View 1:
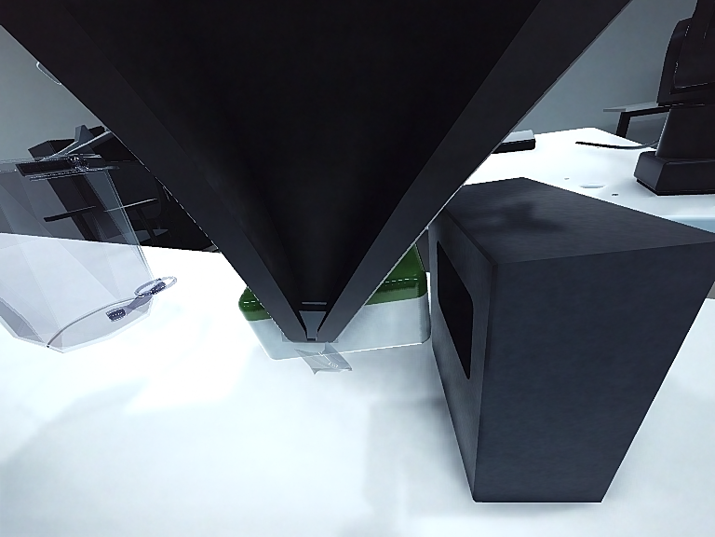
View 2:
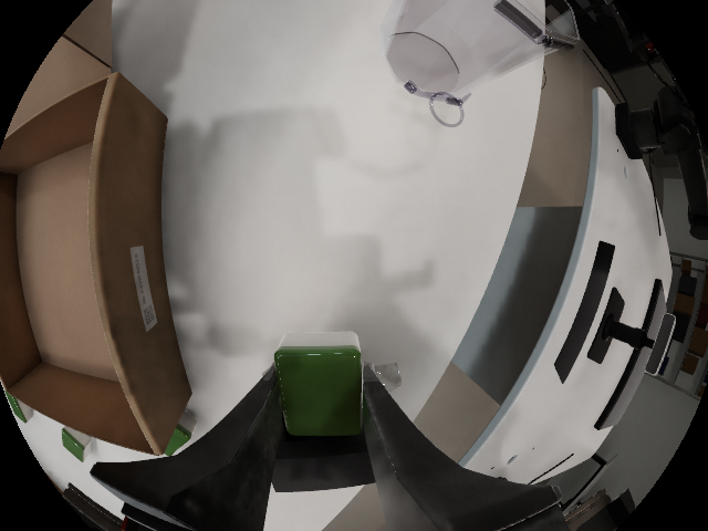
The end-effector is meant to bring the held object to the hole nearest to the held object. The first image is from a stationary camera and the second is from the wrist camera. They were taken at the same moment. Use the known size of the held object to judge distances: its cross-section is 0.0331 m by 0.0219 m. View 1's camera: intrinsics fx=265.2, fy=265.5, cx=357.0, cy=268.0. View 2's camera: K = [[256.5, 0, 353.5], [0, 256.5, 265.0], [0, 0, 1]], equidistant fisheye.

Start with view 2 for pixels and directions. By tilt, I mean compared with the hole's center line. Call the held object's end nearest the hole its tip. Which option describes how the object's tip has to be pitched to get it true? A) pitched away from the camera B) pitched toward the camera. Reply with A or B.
A

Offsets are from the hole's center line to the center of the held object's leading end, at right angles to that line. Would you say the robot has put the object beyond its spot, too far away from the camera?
No

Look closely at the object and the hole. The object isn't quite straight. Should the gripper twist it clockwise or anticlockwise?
anticlockwise

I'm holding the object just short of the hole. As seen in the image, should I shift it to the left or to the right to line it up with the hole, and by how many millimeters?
To the left, 6 mm

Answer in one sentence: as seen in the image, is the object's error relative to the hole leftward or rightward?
Its error is rightward.

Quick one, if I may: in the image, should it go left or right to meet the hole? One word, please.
left
